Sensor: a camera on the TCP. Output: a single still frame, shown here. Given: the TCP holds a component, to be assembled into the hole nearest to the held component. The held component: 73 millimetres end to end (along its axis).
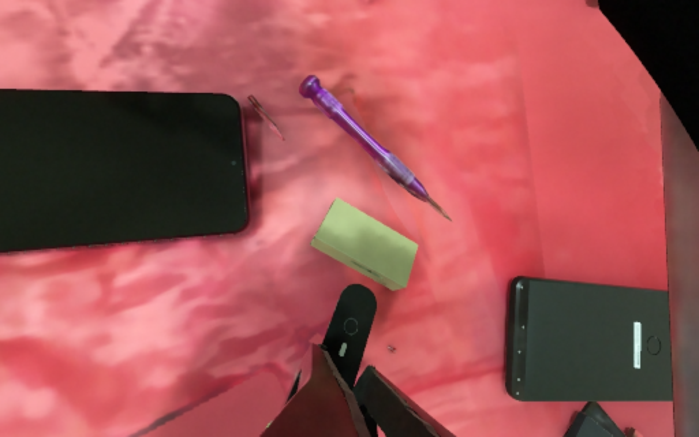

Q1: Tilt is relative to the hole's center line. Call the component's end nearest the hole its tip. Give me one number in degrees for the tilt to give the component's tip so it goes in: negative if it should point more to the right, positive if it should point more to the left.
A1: -2°
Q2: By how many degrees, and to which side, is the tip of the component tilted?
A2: 2° to the left
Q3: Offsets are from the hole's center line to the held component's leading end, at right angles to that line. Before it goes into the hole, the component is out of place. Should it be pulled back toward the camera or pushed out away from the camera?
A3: Pushed out
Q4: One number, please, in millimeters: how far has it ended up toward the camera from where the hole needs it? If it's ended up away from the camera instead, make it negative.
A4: +5.2 mm
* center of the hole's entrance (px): [366, 269]
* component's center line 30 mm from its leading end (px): [339, 358]
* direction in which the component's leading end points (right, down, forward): [0.34, -0.81, 0.48]
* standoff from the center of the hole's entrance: 9.5 mm
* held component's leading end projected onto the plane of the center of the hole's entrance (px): [371, 267]
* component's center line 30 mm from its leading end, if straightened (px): [336, 357]
